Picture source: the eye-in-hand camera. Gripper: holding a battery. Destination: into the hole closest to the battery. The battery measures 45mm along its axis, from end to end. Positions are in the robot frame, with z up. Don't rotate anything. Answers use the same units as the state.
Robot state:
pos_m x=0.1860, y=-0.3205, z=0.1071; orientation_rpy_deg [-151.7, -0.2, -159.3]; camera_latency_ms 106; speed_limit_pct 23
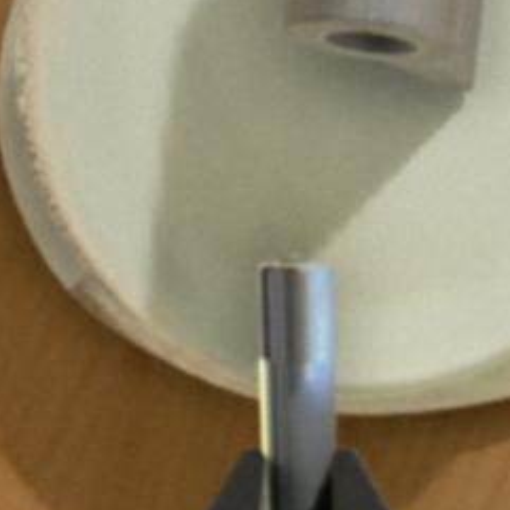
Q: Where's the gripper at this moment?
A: x=0.1860, y=-0.3205, z=0.1071
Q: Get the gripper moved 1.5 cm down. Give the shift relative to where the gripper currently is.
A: x=0.0000, y=0.0000, z=-0.0150
